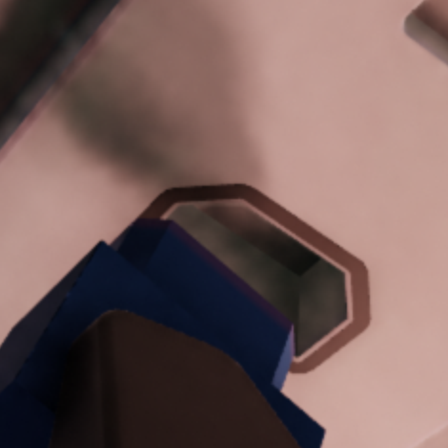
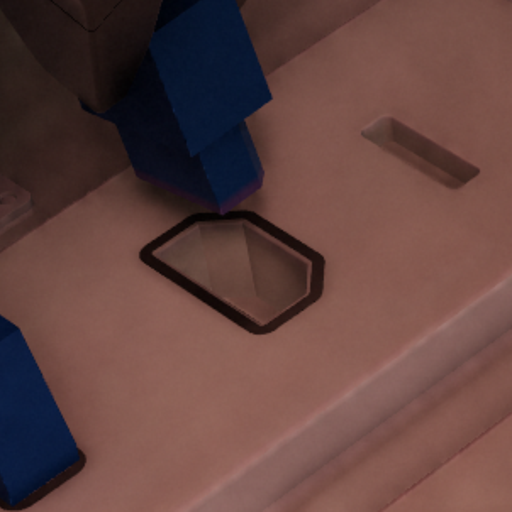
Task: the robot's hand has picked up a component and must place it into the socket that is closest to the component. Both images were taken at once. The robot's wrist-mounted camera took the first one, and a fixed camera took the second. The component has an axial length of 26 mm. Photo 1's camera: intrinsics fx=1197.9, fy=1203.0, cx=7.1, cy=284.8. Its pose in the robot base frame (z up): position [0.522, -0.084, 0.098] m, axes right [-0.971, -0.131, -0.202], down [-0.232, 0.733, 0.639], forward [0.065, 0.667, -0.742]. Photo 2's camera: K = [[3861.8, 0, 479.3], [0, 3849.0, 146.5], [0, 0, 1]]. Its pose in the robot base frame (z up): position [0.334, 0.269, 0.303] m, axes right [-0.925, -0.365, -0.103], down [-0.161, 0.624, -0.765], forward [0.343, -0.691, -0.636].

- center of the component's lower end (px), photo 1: (201,298)
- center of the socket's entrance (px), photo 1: (253,274)
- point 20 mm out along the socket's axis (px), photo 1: (240,443)
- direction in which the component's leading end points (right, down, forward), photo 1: [0.39, -0.55, 0.74]
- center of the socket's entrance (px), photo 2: (241,264)
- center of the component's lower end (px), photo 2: (205,176)
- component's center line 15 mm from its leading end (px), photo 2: (163,69)
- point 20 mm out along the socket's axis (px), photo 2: (216,130)
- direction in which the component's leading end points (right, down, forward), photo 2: [0.27, 0.80, 0.53]
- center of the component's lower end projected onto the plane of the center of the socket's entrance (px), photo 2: (216,236)
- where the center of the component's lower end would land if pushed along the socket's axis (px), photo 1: (209,229)
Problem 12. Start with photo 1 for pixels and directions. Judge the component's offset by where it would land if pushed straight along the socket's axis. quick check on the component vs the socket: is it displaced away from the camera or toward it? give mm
toward the camera, 4 mm
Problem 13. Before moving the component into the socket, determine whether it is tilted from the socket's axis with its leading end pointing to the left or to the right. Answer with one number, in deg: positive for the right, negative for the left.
11
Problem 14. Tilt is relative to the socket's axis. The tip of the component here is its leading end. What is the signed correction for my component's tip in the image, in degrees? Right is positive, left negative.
-11°
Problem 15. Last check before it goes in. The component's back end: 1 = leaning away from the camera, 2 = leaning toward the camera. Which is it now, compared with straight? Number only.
2
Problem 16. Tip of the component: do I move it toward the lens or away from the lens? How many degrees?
Toward the lens, 4°
